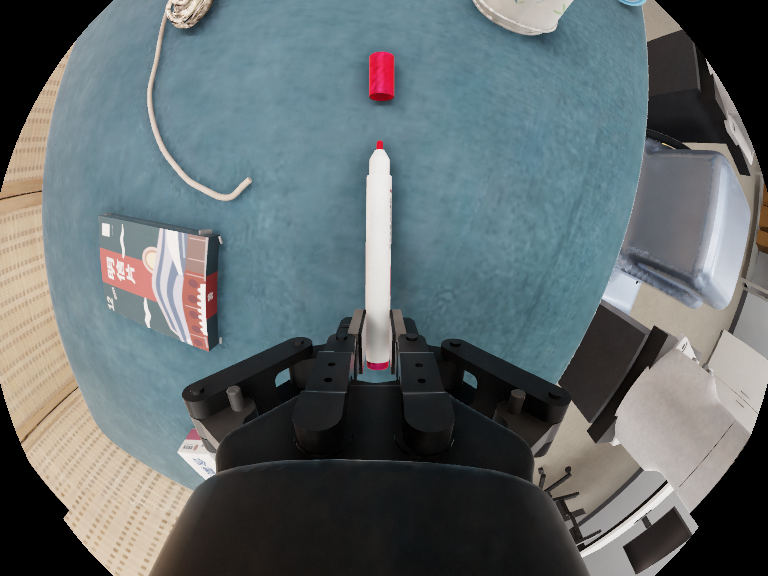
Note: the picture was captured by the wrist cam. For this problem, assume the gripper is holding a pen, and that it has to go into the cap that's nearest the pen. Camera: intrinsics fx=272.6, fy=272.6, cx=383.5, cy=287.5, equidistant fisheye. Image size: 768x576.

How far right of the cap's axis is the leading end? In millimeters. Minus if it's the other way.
-1.0
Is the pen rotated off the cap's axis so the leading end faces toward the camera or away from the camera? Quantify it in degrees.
16° away
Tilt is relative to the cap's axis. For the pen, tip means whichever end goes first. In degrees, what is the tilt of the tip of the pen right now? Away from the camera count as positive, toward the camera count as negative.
+16°
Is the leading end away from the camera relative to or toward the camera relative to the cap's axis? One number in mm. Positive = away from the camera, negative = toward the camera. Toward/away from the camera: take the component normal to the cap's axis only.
-2.1
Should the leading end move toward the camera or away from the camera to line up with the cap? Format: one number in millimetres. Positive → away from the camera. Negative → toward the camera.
2.1
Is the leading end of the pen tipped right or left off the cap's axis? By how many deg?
1° right
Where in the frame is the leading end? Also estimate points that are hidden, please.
[379, 140]
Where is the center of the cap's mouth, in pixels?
[381, 97]
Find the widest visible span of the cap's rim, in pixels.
22
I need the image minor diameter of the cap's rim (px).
7
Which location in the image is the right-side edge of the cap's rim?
[392, 97]
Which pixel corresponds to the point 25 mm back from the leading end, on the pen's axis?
[379, 178]
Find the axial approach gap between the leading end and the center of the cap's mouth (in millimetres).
30.1
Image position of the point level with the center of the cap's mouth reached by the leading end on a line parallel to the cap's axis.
[380, 96]
